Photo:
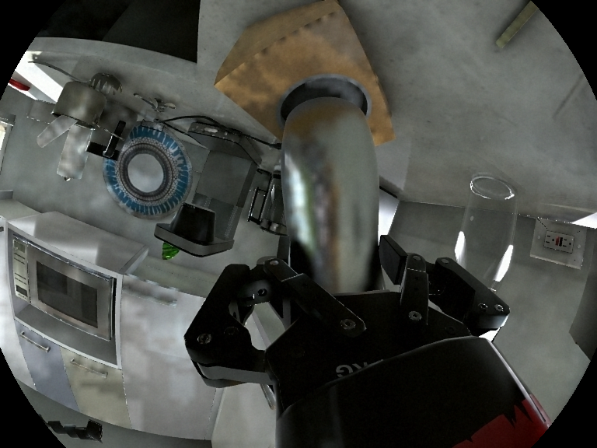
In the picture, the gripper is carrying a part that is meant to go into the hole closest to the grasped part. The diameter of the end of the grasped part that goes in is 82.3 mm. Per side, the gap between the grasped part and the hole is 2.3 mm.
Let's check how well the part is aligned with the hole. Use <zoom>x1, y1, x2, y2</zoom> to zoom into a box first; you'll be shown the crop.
<zoom>90, 0, 460, 370</zoom>
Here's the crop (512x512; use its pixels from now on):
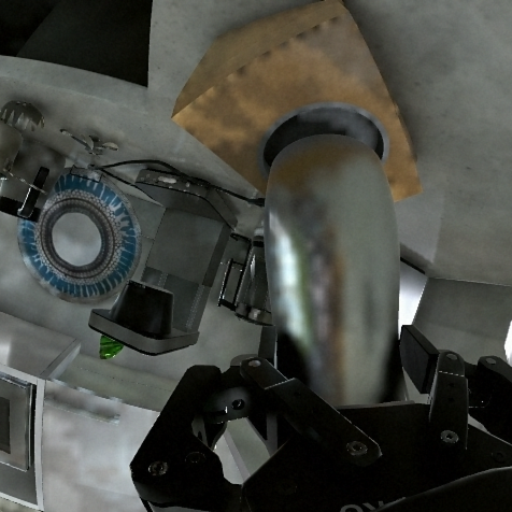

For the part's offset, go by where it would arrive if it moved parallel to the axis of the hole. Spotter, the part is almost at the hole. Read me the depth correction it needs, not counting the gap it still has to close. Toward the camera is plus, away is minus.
+8.0 mm

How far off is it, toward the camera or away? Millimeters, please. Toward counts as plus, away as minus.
-8.0 mm

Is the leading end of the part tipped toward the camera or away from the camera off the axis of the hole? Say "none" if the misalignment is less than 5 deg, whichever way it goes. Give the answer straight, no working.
none

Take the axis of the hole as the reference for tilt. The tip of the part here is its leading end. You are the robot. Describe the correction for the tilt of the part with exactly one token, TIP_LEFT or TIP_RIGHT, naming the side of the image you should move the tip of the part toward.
TIP_LEFT

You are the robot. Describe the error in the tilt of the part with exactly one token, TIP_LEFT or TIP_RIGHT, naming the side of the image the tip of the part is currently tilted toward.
TIP_RIGHT
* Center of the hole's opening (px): [324, 157]
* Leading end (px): [326, 171]
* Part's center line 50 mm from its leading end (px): [330, 230]
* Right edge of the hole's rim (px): [383, 145]
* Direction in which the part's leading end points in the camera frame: [0.00, -0.97, 0.25]
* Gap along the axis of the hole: 6.7 mm
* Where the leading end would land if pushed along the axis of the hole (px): [324, 165]
